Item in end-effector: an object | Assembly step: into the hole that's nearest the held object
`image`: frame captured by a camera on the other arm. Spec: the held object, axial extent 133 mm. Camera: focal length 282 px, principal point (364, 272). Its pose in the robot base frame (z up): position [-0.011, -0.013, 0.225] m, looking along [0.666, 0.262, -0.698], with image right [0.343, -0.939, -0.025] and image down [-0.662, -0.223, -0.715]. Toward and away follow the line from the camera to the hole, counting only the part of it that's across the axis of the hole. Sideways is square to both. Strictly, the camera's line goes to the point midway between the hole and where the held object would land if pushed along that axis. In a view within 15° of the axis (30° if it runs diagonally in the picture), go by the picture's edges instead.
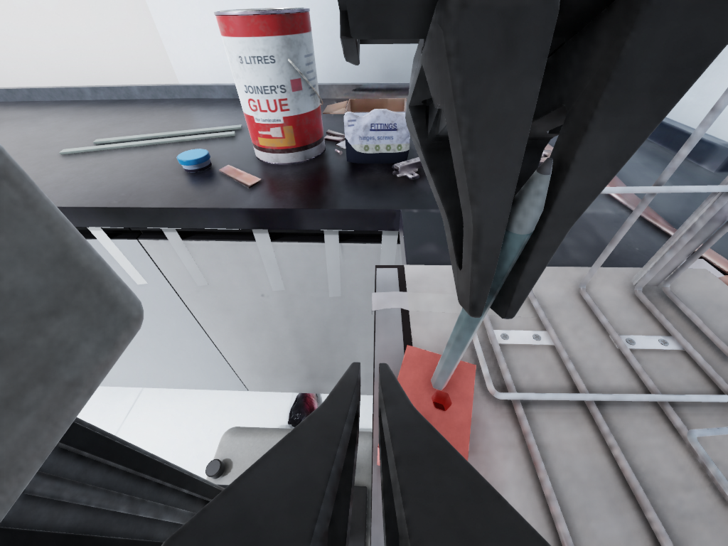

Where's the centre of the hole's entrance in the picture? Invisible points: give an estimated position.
(441, 400)

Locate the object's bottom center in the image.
(438, 382)

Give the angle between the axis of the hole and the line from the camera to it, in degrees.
25°

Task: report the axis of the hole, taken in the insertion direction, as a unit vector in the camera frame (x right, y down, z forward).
[0.02, 0.72, 0.70]

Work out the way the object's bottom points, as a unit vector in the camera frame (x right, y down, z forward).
[0.01, 0.66, 0.75]

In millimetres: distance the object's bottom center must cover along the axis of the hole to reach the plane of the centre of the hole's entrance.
9 mm

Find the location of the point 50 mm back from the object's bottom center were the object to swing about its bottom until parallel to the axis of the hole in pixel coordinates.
(456, 333)

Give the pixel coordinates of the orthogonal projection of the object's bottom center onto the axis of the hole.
(444, 393)

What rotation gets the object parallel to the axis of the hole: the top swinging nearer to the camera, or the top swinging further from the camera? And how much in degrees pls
further, 3°

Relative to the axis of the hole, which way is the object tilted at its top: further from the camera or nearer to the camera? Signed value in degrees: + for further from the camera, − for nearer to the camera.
-3

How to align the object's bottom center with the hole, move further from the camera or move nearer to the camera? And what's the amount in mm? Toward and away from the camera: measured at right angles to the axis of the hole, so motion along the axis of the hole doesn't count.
nearer, 4 mm

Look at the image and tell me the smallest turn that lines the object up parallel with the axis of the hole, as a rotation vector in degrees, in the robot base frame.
[-2, 4, 0]

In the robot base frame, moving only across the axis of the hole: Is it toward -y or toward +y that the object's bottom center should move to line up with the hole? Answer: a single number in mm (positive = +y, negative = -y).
-4

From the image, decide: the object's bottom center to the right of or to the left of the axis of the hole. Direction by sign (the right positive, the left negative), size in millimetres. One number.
-5

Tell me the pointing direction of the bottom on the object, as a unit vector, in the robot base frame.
[0.06, 0.04, -1.00]

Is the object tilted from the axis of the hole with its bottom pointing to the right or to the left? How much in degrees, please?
left, 3°

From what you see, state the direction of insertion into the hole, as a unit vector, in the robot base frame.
[0.00, 0.00, -1.00]

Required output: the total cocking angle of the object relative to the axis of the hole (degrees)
4°
